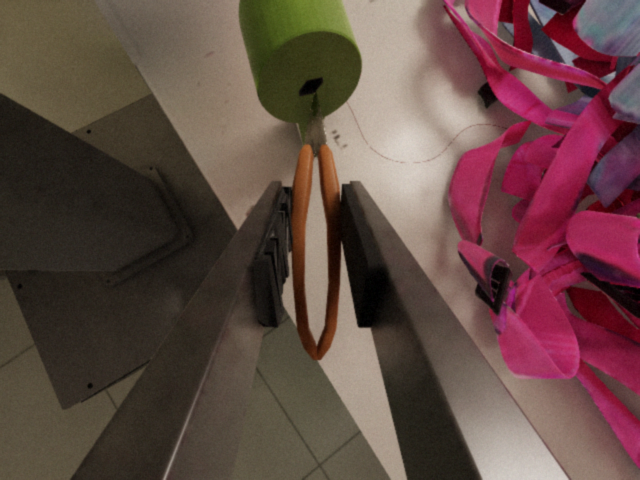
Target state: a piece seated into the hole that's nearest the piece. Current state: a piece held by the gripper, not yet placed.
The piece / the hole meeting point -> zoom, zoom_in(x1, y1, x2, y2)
zoom_in(270, 60, 380, 170)
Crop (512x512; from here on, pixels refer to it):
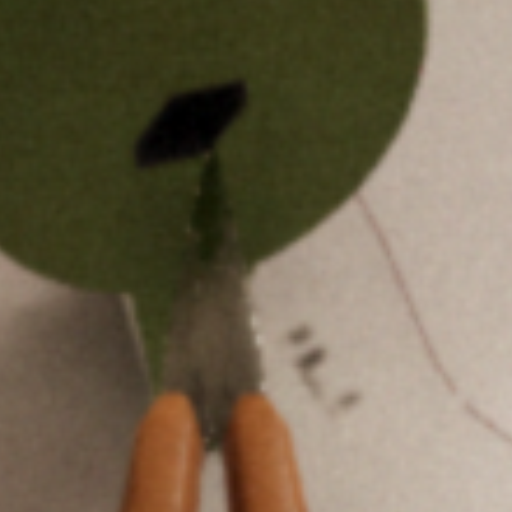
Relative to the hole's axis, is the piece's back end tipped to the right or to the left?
Left
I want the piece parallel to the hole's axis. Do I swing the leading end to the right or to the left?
Left
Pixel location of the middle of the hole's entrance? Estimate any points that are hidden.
[189, 126]
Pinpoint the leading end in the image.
[211, 139]
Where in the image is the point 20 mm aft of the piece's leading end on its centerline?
[212, 344]
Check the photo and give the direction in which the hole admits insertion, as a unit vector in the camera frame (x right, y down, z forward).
[-0.26, -0.96, 0.14]
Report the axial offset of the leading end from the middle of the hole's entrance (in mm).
1.7
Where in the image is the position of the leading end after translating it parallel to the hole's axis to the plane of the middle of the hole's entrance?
[206, 123]
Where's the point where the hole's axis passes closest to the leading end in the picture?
[194, 142]
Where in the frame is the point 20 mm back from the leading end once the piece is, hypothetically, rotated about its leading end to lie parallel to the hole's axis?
[270, 336]
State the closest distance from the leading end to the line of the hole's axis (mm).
1.6
